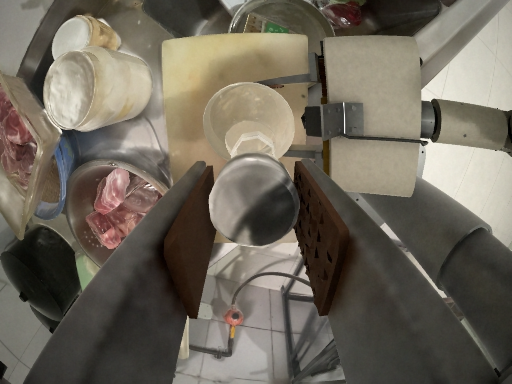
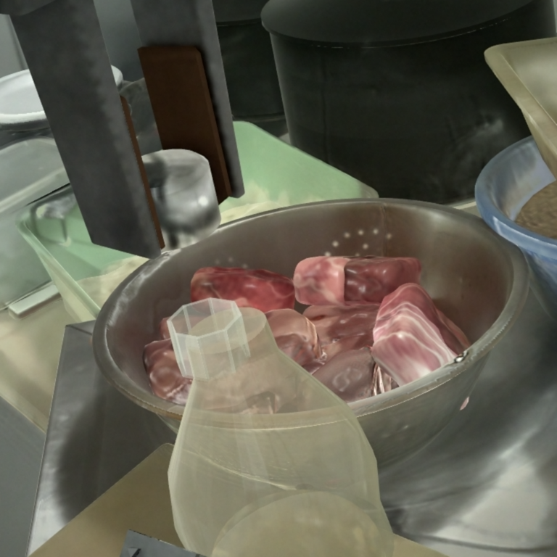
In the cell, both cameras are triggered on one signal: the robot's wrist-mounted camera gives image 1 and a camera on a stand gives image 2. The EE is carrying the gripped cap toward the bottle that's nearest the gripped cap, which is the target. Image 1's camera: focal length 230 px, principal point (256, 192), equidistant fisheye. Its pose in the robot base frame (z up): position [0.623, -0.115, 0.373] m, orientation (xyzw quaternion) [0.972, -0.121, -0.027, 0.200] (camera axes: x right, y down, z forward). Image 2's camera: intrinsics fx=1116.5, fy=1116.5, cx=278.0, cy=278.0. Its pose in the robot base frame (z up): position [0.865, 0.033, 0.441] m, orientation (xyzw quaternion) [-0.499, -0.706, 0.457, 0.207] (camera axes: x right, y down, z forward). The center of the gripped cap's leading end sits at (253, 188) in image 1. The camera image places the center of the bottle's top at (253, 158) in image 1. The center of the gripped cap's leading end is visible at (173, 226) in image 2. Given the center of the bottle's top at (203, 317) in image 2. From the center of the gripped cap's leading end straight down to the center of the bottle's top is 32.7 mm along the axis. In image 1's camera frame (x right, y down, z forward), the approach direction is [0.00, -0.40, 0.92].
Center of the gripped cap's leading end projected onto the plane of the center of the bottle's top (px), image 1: (254, 164)
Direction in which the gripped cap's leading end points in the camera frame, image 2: [0.18, 0.85, 0.50]
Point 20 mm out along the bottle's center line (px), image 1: (253, 170)
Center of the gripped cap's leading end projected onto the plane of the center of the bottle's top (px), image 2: (195, 315)
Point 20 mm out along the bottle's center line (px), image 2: (190, 263)
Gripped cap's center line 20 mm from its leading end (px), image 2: (158, 168)
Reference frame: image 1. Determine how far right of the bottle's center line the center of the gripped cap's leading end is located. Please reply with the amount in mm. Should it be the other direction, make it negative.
0.6
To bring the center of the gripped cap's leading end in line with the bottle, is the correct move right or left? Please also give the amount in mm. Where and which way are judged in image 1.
Left, 0.6 mm
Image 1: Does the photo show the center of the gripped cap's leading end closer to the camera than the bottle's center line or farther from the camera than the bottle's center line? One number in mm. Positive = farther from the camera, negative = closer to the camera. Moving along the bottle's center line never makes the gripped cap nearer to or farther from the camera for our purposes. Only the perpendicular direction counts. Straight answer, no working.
3.4
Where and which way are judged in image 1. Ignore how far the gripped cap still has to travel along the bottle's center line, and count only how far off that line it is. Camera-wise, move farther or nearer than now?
Nearer
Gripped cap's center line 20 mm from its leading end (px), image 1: (254, 212)
